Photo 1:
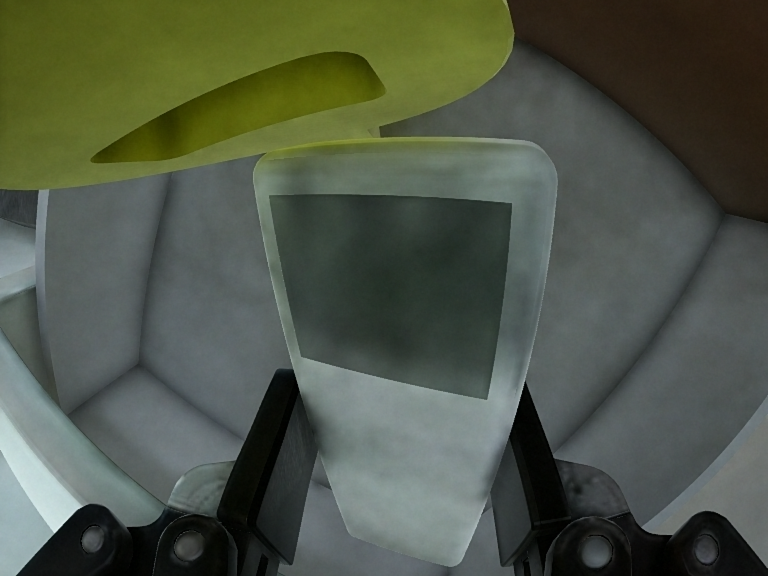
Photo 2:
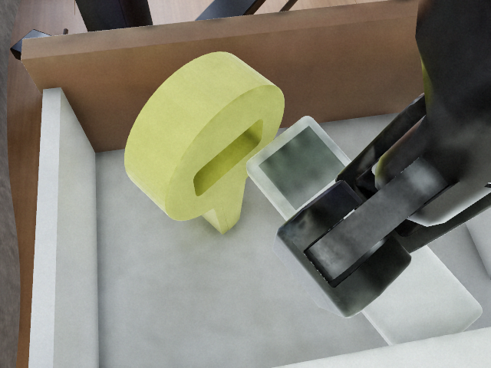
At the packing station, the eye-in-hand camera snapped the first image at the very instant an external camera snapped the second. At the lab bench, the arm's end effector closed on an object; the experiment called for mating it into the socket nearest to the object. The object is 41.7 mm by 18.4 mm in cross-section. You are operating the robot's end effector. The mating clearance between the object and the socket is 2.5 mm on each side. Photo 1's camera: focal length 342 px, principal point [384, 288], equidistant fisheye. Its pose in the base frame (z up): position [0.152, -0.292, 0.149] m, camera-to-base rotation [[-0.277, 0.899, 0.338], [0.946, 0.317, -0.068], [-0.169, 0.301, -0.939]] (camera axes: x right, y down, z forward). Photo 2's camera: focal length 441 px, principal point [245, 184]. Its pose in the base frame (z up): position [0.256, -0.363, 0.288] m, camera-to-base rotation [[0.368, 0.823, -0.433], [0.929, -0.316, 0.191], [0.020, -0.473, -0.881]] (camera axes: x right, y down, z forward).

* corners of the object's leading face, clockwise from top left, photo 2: [243, 161], [307, 112], [304, 123], [245, 170]
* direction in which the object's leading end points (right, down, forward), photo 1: [-0.06, -0.89, -0.46]
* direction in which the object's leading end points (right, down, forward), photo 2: [-0.62, -0.76, 0.19]

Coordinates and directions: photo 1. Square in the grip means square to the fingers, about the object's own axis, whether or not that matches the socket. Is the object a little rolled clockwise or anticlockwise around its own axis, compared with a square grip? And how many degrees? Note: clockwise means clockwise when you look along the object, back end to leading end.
20° anticlockwise

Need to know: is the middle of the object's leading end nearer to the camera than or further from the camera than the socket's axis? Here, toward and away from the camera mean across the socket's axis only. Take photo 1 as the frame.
nearer

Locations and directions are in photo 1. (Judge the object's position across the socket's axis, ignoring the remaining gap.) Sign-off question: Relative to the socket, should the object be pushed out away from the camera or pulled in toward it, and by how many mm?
Out away from the camera, 5.5 mm
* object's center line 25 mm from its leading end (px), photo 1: [404, 300]

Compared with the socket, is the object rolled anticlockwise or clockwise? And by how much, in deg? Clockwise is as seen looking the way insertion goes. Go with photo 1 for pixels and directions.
14° anticlockwise
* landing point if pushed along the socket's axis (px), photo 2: [263, 132]
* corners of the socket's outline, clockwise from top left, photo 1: [79, 165], [354, 43], [391, 96], [171, 160]
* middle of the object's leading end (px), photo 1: [397, 138]
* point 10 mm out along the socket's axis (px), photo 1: [233, 182]

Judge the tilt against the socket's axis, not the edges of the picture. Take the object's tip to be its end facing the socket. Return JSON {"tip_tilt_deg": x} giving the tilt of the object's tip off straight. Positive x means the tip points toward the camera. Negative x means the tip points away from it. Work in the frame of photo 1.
{"tip_tilt_deg": 12}
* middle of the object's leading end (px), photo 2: [275, 141]
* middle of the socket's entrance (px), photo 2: [229, 157]
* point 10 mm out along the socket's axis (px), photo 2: [244, 170]
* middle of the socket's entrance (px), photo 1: [224, 119]
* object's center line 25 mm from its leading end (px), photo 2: [307, 179]
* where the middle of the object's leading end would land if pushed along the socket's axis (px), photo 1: [388, 82]
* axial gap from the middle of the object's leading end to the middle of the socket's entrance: 8.3 mm
